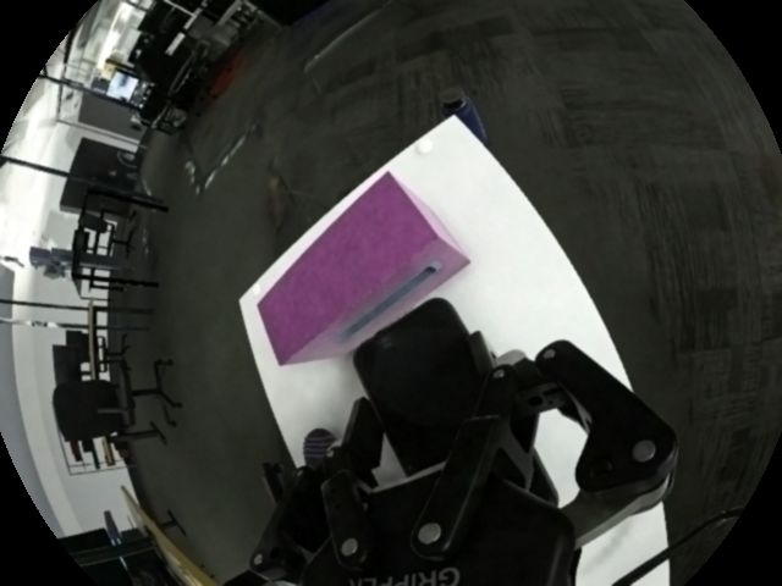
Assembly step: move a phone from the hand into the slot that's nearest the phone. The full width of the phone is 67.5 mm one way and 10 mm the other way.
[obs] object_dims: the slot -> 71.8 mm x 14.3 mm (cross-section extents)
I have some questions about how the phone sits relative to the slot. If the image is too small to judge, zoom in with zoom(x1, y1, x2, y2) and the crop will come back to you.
zoom(220, 140, 510, 430)
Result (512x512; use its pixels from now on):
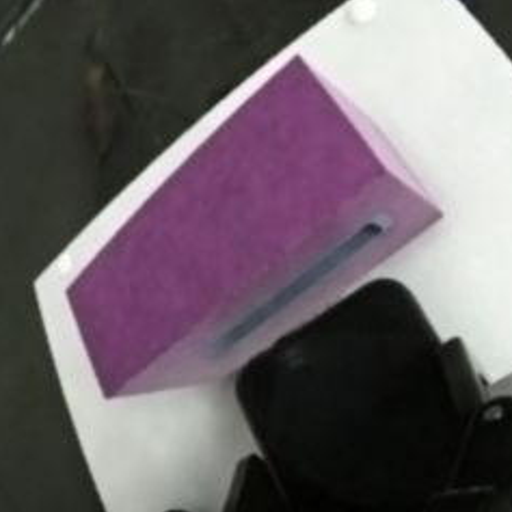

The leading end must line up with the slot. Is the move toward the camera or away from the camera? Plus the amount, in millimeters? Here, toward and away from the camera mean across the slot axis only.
Unclear from this view: somewhere between 6 mm toward and 4 mm away. I'd look again from closer, or from another side.

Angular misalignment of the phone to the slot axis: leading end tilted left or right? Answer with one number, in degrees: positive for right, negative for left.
2.3

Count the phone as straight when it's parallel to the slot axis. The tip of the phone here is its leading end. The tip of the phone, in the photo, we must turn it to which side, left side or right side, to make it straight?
left

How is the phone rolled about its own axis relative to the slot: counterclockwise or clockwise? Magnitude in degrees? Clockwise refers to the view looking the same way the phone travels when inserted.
Clockwise, 7.4 degrees

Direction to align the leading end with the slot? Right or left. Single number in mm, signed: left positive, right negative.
0

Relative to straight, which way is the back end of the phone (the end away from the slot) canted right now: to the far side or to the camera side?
Camera side

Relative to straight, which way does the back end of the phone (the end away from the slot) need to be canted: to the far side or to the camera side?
Far side

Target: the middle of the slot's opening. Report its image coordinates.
[292, 291]

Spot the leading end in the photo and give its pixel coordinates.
[310, 325]

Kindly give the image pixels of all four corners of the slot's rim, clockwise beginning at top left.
[207, 348], [369, 222], [385, 229], [231, 346]

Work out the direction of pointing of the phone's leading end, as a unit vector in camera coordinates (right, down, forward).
[-0.42, -0.79, 0.44]

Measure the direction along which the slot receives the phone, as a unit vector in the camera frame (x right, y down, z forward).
[-0.48, -0.81, 0.33]

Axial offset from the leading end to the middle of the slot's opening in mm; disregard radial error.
13 mm

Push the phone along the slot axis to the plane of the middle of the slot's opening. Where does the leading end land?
[292, 294]

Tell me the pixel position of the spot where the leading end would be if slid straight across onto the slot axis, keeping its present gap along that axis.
[310, 323]
